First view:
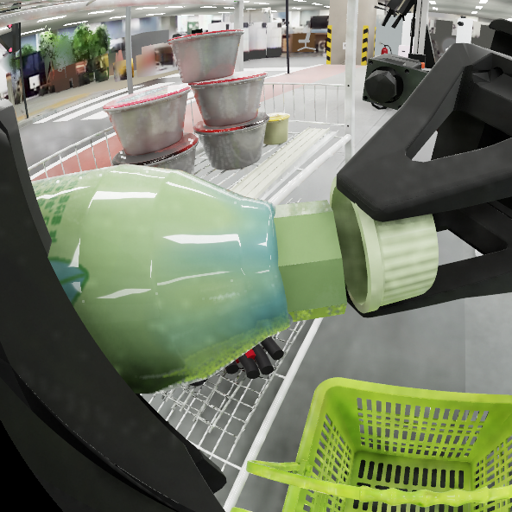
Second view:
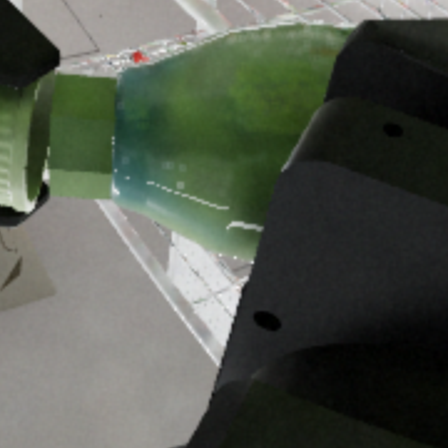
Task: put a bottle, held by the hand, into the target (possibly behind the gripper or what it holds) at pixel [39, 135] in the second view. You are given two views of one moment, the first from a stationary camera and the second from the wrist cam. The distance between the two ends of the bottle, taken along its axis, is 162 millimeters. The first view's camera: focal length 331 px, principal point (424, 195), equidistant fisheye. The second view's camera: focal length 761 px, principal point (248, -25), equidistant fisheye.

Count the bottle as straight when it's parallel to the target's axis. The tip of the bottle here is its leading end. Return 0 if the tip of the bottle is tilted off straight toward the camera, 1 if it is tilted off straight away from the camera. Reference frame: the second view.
0
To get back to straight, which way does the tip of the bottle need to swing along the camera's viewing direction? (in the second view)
Away from the camera
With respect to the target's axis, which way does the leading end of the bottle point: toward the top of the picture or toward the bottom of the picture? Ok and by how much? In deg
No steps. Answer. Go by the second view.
Down, 4.0°
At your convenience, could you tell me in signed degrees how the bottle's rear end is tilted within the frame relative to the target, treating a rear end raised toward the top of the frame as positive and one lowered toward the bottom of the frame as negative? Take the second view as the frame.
+4.0°
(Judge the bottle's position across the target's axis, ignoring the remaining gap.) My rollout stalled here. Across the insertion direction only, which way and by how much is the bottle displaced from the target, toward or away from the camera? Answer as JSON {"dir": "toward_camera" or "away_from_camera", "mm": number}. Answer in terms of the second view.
{"dir": "toward_camera", "mm": 1.9}
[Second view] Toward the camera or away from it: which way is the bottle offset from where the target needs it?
Toward
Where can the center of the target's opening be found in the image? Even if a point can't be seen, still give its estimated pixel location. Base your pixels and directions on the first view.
(347, 245)
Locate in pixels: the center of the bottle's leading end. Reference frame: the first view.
(335, 257)
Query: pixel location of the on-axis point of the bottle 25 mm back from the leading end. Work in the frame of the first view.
(230, 270)
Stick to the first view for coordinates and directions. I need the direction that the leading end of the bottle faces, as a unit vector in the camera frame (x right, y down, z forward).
[0.92, -0.10, 0.38]
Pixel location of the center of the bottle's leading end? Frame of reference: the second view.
(54, 130)
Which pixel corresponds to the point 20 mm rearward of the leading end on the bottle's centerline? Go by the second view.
(151, 137)
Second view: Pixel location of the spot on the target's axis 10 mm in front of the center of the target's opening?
(86, 142)
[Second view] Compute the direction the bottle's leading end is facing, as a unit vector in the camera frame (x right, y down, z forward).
[-0.98, -0.08, -0.16]
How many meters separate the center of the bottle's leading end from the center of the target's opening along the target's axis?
0.0032 m
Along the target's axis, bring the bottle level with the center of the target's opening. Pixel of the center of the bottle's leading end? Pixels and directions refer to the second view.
(39, 128)
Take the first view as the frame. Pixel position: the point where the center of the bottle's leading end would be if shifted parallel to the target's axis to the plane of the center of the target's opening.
(348, 254)
